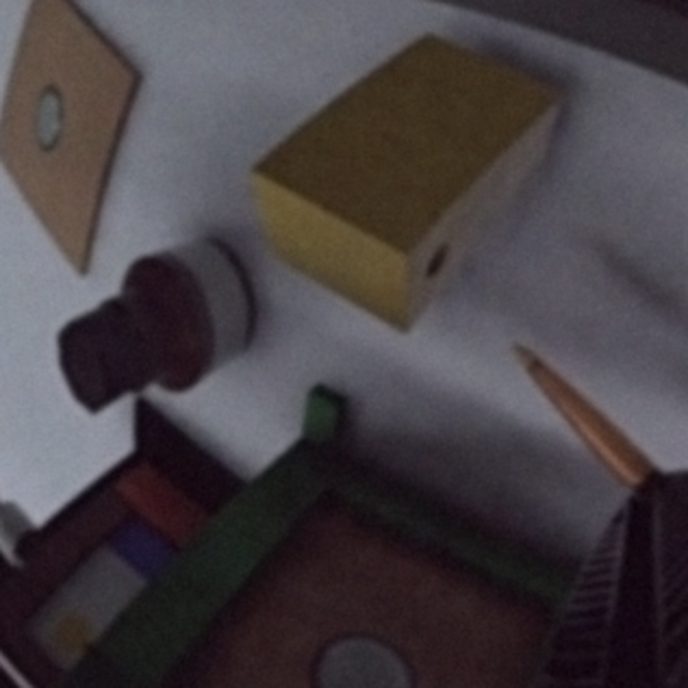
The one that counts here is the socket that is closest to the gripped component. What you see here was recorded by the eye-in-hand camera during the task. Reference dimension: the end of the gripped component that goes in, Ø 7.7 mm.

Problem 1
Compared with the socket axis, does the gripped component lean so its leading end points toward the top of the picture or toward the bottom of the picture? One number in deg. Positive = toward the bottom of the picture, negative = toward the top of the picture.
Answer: -16
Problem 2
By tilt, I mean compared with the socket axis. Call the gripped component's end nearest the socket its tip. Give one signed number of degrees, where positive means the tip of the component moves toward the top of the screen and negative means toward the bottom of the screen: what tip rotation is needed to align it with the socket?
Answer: -16
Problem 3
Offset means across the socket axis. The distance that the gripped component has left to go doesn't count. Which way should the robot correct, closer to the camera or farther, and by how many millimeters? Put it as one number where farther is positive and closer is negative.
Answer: -7 mm
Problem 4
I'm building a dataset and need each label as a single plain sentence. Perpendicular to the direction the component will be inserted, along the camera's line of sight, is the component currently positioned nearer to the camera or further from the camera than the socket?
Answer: It is positioned further from the camera.
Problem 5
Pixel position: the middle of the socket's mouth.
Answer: (437, 261)
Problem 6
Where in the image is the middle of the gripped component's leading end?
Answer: (513, 343)
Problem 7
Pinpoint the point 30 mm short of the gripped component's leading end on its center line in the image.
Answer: (608, 441)
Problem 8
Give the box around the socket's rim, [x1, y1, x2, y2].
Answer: [426, 243, 448, 278]
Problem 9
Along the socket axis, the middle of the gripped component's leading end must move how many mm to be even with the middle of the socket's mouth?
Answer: 22 mm
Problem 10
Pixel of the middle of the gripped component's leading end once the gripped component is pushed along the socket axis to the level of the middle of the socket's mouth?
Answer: (428, 295)
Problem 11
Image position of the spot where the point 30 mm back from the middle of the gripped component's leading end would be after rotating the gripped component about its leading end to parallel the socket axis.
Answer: (631, 410)
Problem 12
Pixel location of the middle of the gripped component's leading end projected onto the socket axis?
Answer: (527, 310)
